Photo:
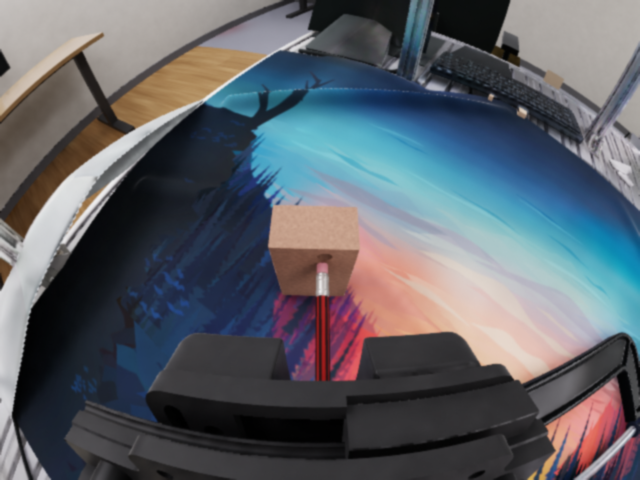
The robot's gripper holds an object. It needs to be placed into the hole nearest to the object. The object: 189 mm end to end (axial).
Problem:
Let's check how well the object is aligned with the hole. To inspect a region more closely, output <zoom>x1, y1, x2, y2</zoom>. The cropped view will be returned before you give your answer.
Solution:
<zoom>280, 220, 380, 320</zoom>
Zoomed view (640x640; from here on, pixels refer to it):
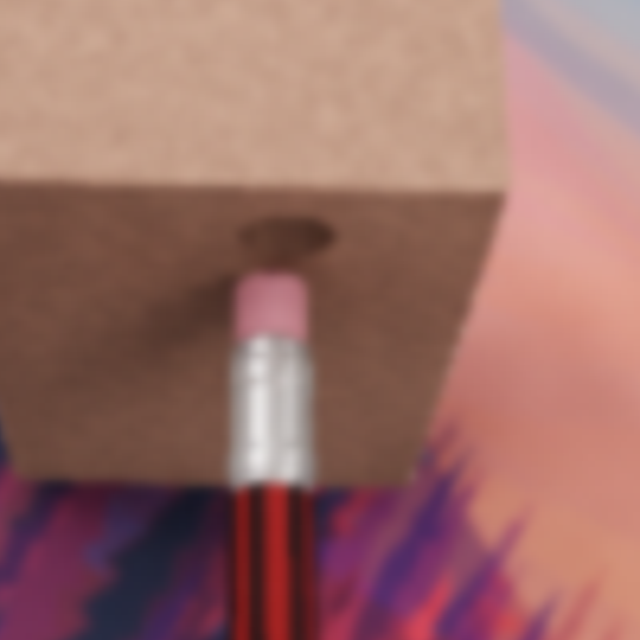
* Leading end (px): (271, 283)
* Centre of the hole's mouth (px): (287, 236)
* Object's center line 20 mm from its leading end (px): (272, 473)
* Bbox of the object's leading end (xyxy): [235, 268, 307, 297]
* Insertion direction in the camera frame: [0.01, -0.88, 0.48]
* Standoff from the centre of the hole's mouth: 1.0 mm
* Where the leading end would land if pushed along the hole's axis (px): (271, 273)
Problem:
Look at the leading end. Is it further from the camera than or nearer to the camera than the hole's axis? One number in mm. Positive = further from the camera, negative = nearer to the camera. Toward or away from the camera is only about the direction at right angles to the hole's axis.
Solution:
8.7
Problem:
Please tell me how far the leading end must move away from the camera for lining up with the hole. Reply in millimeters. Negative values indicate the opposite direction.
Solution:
-8.7
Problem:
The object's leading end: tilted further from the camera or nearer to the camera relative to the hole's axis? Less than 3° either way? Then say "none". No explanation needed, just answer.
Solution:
none
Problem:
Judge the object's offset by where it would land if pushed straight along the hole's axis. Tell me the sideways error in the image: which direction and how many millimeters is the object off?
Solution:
Left, 1.5 mm
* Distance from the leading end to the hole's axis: 8.8 mm
